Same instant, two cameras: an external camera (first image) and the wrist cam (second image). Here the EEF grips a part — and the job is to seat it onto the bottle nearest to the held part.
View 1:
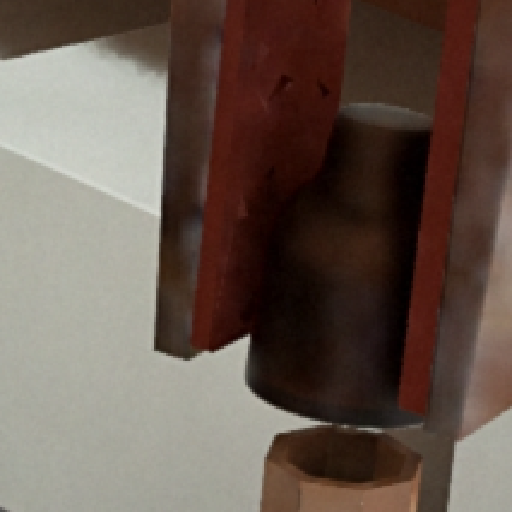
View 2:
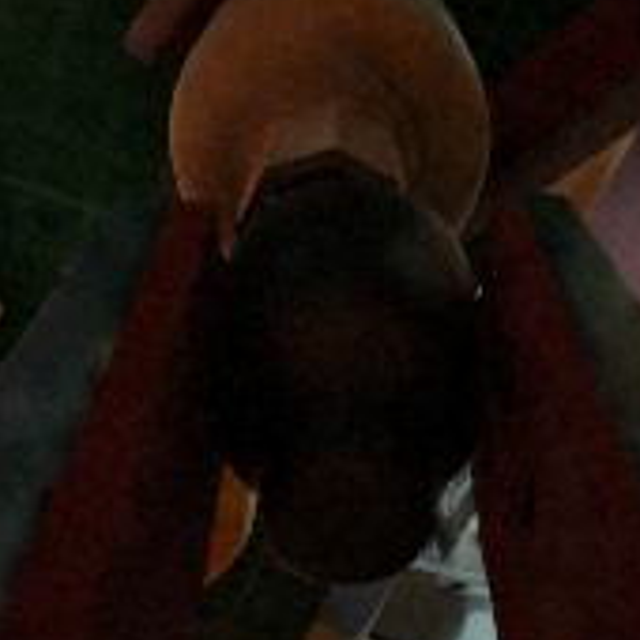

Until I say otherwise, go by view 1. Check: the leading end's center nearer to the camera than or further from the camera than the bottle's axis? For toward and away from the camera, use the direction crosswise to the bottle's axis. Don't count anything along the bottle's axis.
Further
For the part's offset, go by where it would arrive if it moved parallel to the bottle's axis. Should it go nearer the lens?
Yes
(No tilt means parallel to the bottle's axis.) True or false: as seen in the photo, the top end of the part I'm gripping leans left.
False
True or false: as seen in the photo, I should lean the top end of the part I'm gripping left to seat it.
True
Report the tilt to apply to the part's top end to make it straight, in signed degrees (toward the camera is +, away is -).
+5°
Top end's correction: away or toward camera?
toward
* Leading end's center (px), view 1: [346, 394]
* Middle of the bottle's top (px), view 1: [344, 456]
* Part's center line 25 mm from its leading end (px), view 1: [385, 139]
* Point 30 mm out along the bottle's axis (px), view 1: [377, 155]
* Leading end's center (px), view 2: [346, 291]
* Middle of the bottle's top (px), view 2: [326, 236]
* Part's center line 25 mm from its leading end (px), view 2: [346, 504]
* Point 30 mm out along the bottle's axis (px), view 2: [317, 432]
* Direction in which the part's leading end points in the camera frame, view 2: [0.00, -0.56, 0.83]
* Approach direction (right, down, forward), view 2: [-0.01, -0.47, 0.88]
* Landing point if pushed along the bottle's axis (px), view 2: [346, 267]
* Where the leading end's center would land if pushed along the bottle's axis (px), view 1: [341, 442]
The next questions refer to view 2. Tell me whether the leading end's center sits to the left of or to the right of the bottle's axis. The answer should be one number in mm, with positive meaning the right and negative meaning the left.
1.7
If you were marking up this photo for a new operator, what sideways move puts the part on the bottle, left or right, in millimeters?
Left, 1.7 mm
